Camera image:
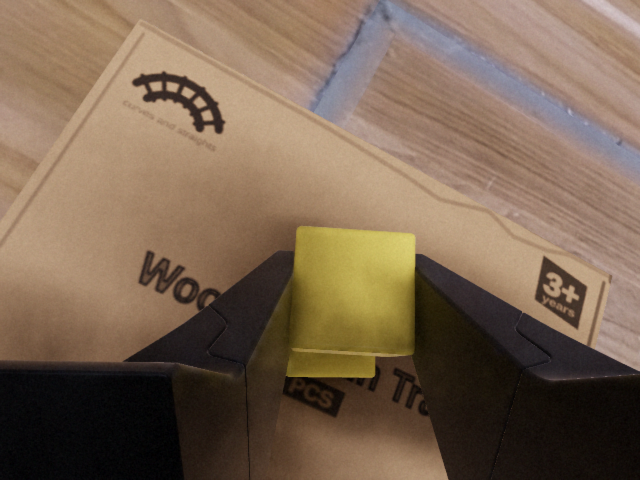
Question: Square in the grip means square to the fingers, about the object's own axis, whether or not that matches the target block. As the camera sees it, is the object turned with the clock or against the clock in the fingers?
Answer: with

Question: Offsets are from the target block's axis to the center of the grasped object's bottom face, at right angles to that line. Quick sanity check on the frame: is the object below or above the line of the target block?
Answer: Above

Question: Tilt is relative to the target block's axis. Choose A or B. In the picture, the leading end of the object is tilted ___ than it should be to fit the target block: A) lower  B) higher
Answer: A

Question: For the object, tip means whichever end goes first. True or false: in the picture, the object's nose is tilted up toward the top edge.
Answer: False

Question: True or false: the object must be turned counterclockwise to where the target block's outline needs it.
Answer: True

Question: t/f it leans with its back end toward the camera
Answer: true

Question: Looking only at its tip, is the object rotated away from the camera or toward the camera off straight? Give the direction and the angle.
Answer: Away from the camera, 12°
